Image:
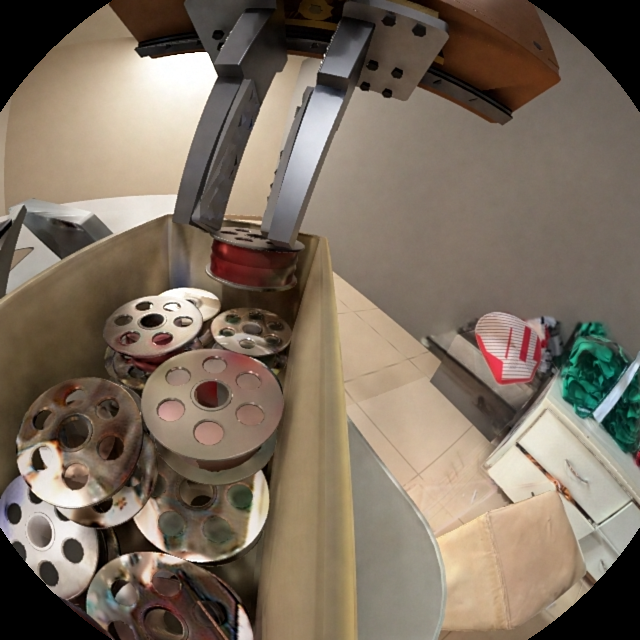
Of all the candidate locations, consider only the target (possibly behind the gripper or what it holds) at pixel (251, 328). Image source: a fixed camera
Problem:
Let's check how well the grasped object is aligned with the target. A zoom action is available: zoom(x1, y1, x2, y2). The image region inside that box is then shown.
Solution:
zoom(160, 180, 350, 370)
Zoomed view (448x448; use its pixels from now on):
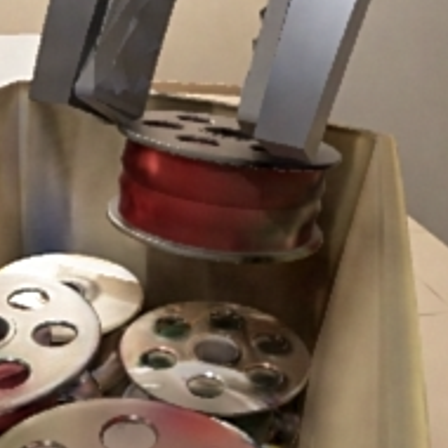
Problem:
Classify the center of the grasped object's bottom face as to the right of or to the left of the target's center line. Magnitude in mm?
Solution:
Left, 1.8 mm
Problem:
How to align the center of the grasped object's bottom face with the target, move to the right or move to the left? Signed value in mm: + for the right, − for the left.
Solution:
1.8
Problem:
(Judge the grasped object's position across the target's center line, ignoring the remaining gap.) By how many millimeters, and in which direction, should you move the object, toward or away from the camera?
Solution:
1.0 mm toward the camera
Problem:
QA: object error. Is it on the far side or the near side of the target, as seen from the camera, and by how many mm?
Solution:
Far side, 1.0 mm
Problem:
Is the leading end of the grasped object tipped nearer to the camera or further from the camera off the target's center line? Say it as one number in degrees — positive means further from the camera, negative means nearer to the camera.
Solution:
-5.2
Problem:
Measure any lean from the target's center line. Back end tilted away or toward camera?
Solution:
away
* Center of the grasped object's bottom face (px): (214, 222)
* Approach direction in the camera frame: [-0.22, 0.84, 0.50]
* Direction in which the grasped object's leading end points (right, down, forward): [-0.24, 0.88, 0.42]
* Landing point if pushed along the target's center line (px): (202, 343)
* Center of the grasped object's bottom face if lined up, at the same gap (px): (229, 227)
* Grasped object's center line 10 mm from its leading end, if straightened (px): (224, 143)
